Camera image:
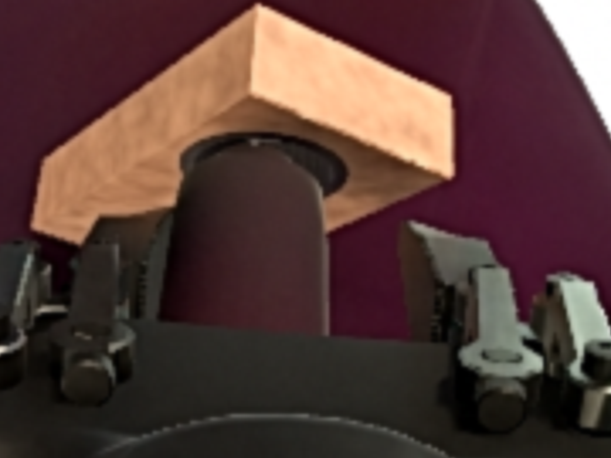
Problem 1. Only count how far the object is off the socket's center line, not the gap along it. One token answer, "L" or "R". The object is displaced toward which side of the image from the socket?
L
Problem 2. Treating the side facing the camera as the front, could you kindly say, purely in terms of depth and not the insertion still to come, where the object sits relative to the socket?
In front of it
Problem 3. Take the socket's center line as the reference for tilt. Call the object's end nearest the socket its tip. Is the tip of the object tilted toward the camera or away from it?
away
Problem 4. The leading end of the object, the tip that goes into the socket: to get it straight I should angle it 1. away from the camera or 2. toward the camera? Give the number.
2
